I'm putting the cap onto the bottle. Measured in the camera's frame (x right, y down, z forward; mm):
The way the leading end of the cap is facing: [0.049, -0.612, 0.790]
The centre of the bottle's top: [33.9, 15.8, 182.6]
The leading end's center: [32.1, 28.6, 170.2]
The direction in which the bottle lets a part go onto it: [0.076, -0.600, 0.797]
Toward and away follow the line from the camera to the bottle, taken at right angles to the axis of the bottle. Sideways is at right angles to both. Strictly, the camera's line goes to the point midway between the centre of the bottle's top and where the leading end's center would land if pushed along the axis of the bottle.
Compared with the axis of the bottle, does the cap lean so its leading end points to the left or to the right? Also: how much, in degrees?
left, 1 degree
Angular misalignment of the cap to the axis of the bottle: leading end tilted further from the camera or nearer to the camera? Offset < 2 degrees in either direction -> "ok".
ok
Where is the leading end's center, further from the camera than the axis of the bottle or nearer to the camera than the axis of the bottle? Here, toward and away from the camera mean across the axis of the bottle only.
further
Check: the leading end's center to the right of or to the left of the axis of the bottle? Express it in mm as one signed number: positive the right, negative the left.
-0.9
